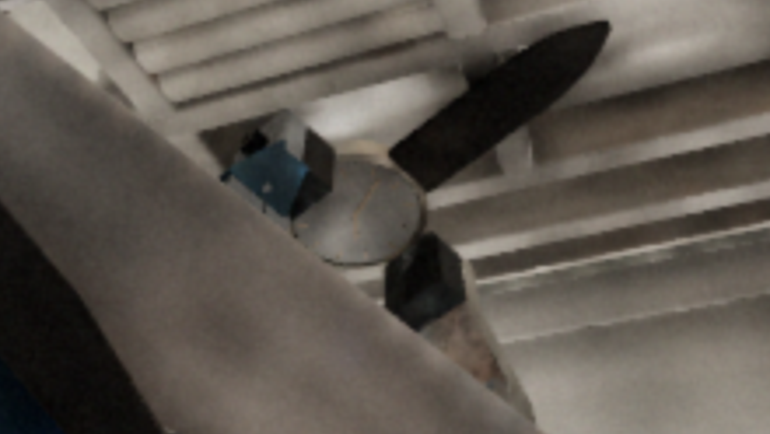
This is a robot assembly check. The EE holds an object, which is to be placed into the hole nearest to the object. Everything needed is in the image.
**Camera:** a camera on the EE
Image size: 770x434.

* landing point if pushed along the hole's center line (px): [356, 157]
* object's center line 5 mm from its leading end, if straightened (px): [355, 211]
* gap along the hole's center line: 11.1 mm
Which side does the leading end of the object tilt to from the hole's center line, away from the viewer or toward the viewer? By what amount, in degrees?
away, 15 degrees
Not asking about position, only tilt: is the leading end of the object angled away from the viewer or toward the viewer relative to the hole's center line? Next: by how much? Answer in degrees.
away, 15 degrees
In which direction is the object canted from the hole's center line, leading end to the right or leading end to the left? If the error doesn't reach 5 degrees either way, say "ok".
ok
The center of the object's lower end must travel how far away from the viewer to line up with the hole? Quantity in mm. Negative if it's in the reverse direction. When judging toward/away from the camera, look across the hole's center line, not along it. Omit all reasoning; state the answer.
-0.9
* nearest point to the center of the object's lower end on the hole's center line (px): [354, 191]
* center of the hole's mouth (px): [355, 154]
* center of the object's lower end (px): [355, 193]
